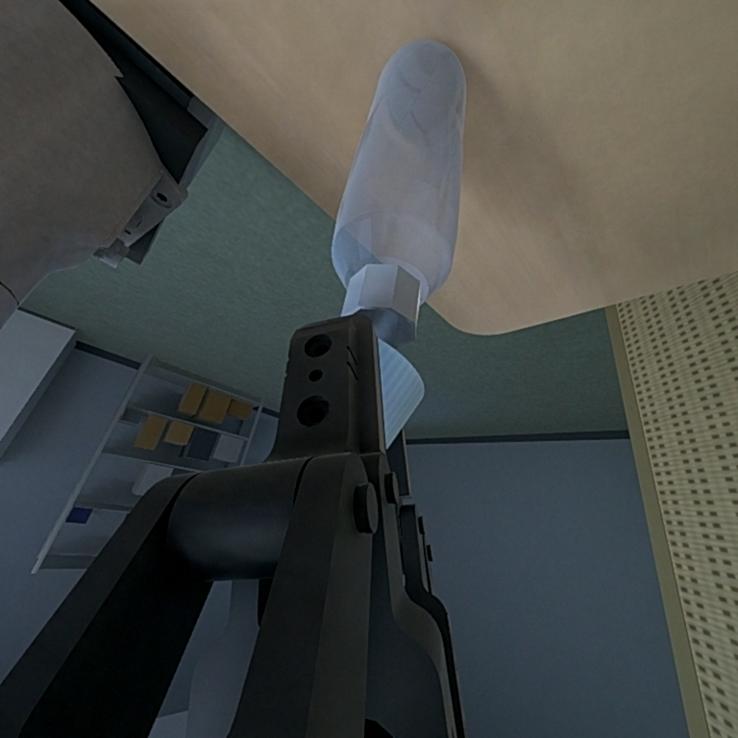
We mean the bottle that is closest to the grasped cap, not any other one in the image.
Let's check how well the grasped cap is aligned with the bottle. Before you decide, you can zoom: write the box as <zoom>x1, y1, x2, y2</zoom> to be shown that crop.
<zoom>280, 240, 450, 410</zoom>
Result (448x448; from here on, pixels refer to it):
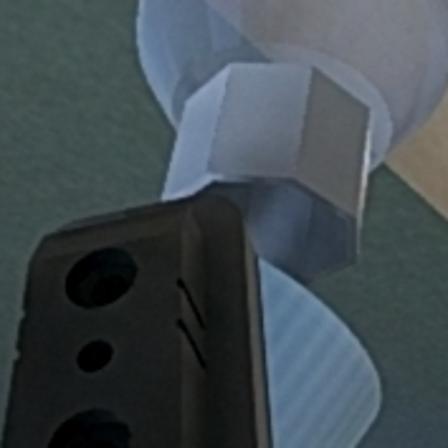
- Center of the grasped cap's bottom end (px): [261, 330]
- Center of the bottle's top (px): [260, 235]
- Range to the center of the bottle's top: 11.0 cm
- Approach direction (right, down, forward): [0.17, -0.89, 0.41]
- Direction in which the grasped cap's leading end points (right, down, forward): [0.56, -0.75, 0.35]
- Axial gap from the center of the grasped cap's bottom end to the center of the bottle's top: 17.4 mm
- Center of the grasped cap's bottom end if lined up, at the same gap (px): [239, 348]
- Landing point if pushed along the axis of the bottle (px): [281, 212]
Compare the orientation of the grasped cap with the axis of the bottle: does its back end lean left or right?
Left
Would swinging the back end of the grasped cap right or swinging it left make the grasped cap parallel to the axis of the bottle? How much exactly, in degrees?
Right, 25°
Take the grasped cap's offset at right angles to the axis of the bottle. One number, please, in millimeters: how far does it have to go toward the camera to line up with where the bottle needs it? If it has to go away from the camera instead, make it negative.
-6.4 mm
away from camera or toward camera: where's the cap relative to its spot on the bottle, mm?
toward camera, 6.4 mm
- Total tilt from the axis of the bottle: 25°
